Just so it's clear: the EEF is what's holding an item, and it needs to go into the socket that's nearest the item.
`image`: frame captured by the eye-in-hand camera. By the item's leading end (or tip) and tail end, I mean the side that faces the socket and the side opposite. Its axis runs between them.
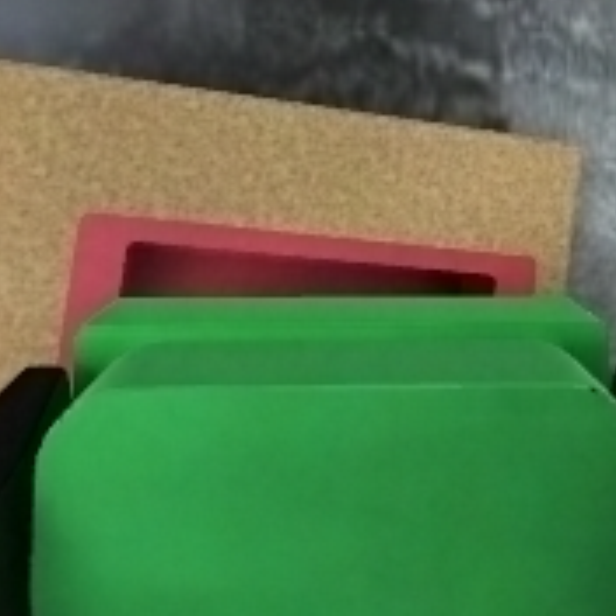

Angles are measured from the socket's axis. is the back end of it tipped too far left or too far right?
left
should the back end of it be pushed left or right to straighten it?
right
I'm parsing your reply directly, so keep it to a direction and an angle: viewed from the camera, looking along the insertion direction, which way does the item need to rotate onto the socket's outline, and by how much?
clockwise 7°
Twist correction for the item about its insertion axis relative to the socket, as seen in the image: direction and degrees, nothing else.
clockwise 7°
